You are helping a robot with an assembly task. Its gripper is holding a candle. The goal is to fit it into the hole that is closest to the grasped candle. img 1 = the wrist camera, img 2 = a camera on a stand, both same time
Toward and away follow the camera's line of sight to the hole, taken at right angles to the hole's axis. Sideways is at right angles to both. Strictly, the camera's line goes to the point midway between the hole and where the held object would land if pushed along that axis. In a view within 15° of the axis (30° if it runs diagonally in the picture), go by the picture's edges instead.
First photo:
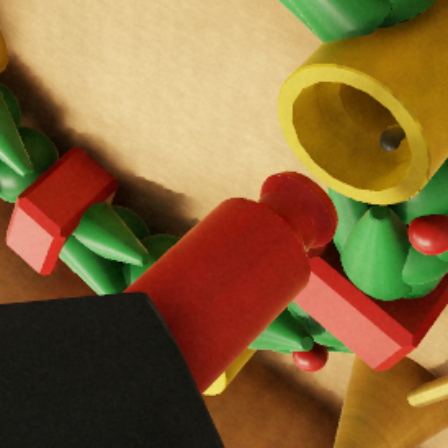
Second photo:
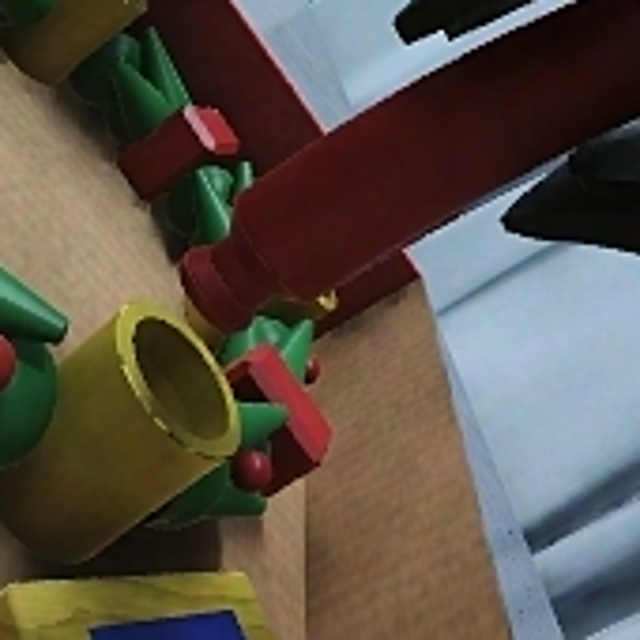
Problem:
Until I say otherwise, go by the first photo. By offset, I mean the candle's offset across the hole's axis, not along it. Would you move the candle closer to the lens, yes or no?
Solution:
Yes
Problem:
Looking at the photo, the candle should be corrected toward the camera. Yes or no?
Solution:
Yes
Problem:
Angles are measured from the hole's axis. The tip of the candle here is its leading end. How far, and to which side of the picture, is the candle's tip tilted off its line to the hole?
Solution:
3.3° to the right
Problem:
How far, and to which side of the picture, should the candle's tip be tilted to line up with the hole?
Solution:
3.3° to the left
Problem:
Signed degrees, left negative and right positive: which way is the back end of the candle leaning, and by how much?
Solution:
-3.3°
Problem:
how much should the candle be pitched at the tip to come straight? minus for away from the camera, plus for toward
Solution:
-1.7°
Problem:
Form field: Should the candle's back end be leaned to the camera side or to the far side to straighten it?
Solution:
The back end should be leaned 1.7° to the camera side.
